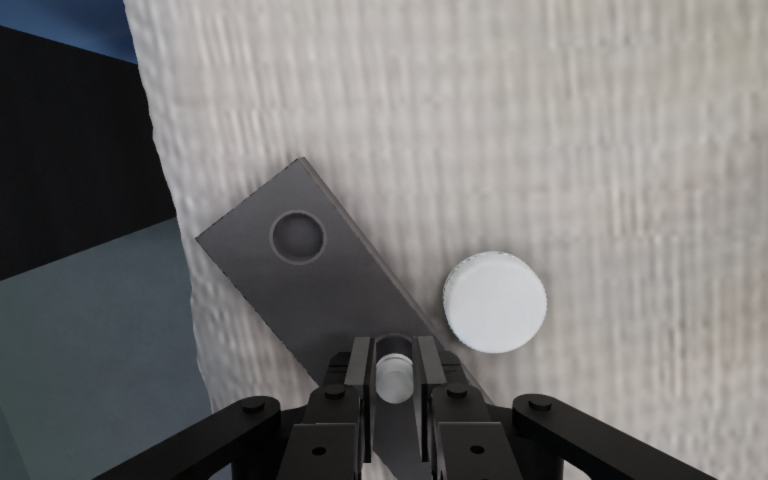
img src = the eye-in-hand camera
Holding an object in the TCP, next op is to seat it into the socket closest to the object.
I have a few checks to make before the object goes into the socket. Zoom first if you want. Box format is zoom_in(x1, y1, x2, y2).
zoom_in(350, 300, 460, 410)
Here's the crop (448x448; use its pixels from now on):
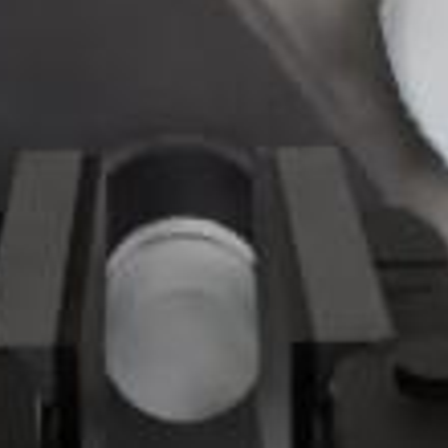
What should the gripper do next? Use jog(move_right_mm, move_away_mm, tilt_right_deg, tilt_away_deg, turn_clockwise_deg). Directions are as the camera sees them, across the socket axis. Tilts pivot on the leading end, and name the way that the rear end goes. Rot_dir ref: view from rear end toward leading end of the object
jog(-0.4, 2.8, 0, 0, 0)
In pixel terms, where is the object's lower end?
x=183, y=292
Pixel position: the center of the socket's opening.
x=178, y=236
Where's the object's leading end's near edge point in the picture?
x=183, y=216
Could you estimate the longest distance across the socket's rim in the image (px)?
196 px
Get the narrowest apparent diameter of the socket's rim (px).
176 px
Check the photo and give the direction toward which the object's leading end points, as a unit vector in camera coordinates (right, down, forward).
[0.02, -0.22, 0.97]
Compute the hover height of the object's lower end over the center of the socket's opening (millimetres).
15.9 mm
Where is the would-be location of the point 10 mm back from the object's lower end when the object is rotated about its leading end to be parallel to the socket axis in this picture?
x=183, y=353
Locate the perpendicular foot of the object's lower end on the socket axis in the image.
x=178, y=322
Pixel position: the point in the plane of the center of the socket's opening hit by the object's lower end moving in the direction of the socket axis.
x=182, y=209
